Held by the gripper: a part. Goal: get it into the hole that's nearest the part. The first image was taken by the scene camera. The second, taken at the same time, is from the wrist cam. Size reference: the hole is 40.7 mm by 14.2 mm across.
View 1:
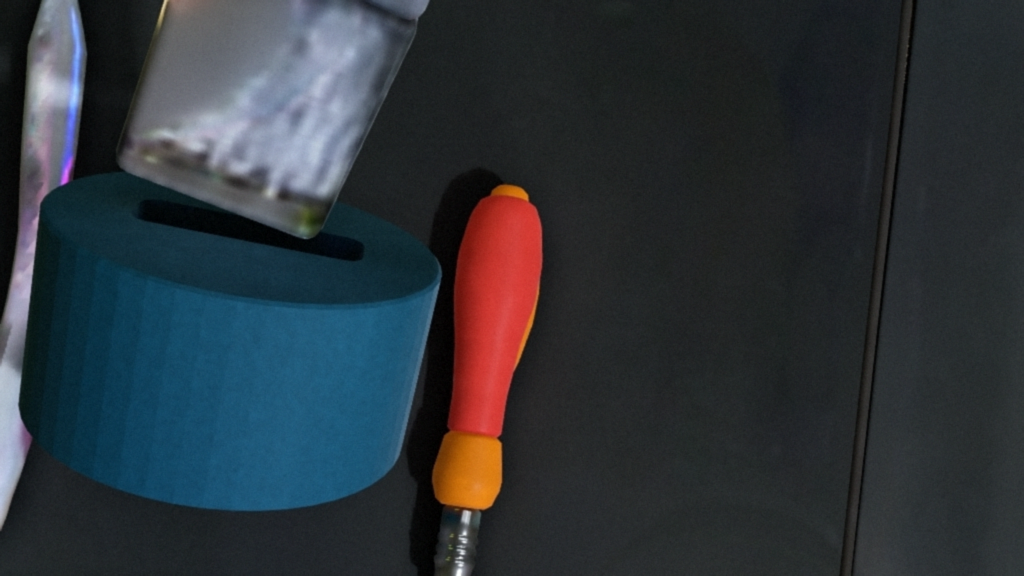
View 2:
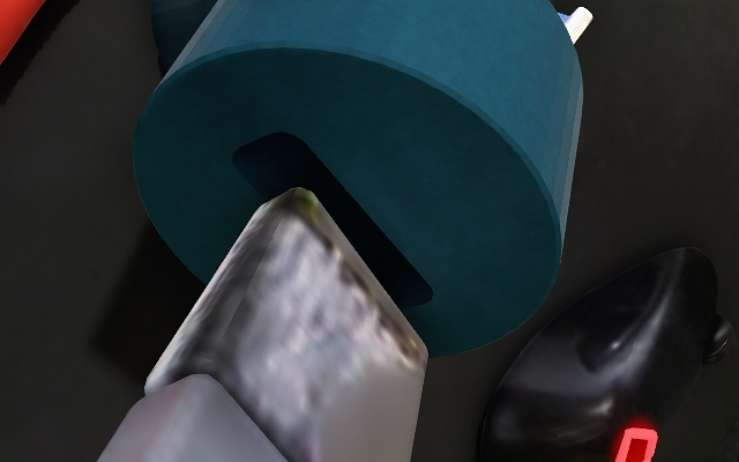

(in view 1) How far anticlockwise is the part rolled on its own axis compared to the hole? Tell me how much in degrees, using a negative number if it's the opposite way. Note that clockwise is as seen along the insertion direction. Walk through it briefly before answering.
Across its leading end, its midline runs from [118, 158] to [313, 234]
Matched to the hole, that would run from [118, 157] to [312, 235]
So it's rolled about 1° anticlockwise
Final answer: 1
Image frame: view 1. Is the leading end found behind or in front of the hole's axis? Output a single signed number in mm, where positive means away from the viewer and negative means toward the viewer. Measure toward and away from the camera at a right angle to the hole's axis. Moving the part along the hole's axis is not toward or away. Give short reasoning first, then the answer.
View 1: leading end at [218, 197], hole at [252, 229]
View 2: leading end at [348, 279], hole at [337, 230]
Let g be the gap along the axis, d the offset away from view 1's camera, and s the offset to the right in view 1
s ≈ -6.7 mm
In view 1 it looks 4.6 mm out along the axis: 0.96 g + 0.3 d + 0.01 s = 4.6
In view 2 it looks 4.6 mm across the axis (right is positive): -0.53 d - 0.85 s = 4.6
Solving: g = 4.2 mm, d = 2.1 mm
Final answer: 2.1
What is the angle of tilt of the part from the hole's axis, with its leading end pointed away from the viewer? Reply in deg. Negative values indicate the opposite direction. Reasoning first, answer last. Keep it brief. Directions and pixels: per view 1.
If it were straight, the part would be seen about 74° from end-on
It's seen about 59° from end-on
Its back end leans 74 - 59 = 15° toward the viewer, so its leading end points away from the viewer
Final answer: 15
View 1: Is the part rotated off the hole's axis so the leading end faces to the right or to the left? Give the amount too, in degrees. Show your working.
Leading end at [218, 197]
30 mm back along its center line: [275, 53]
If it were straight, that would be at [245, 30]
The difference has a component of 33.9 px to the right
At about 6.19 px/mm, that's 33.9 / 6.19 = 5.5 mm
Its back end leans asin(5.5 / 30) = 11° that way, so its leading end points to the left
Final answer: Left, 11°
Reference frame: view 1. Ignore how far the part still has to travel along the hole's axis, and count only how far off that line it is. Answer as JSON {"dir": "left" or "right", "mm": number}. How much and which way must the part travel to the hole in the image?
{"dir": "right", "mm": 6.7}
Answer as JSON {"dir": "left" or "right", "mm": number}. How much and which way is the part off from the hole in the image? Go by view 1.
{"dir": "left", "mm": 6.7}
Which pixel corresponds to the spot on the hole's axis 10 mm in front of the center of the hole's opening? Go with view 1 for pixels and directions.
[261, 176]
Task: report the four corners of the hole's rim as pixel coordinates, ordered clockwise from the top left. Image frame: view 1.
[144, 196], [365, 240], [363, 263], [126, 217]
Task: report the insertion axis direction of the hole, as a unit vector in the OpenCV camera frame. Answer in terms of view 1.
[-0.24, 0.92, 0.30]
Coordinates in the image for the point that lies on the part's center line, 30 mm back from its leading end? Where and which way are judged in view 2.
[304, 401]
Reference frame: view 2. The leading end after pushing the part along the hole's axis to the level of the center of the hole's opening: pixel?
[355, 260]
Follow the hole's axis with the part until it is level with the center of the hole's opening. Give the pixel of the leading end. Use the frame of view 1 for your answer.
[214, 219]
